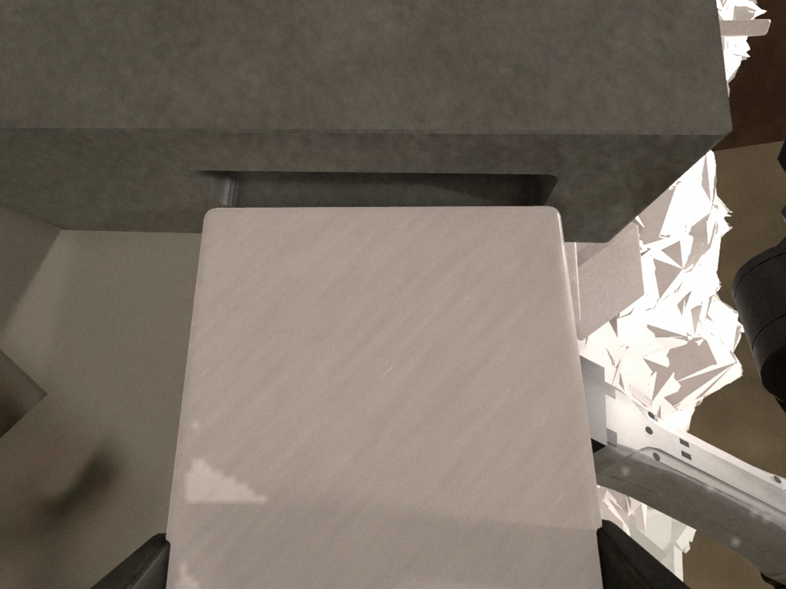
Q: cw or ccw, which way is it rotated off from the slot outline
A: cw
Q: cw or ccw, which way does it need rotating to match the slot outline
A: ccw
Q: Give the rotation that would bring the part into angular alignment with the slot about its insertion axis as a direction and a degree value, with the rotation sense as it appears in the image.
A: anticlockwise 5 deg
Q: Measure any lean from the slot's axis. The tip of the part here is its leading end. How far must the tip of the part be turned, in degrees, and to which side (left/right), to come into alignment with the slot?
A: 4 degrees, right
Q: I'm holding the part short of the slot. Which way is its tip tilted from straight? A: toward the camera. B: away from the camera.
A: B
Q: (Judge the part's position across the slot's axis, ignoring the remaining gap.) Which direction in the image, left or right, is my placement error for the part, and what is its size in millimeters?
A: Right, 3 mm
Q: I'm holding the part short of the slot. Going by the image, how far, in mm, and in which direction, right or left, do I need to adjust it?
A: 3 mm, left
